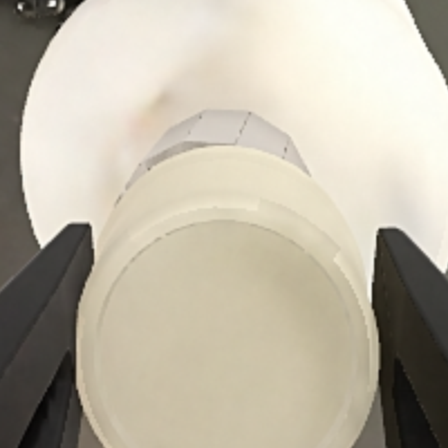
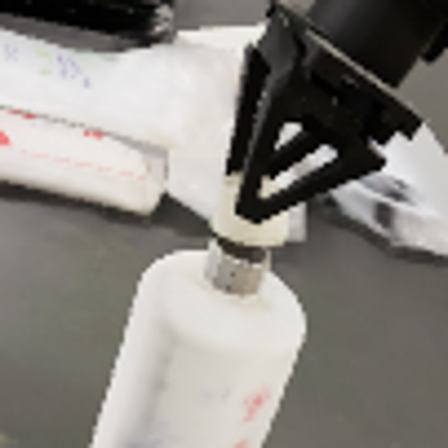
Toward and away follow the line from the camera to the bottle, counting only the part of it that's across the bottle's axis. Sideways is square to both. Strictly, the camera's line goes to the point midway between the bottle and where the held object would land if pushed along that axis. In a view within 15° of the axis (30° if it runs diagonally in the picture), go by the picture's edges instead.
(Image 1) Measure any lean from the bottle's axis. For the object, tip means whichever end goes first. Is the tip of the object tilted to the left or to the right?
The tip is tilted to the left.
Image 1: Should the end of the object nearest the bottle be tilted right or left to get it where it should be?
right
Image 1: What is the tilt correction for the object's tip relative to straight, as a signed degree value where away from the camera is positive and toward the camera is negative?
-8.7°
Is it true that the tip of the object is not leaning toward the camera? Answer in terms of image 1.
Yes
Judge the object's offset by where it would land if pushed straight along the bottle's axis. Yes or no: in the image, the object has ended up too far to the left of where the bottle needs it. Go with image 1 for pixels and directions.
No
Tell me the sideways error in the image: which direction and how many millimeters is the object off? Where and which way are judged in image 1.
Right, 5.3 mm
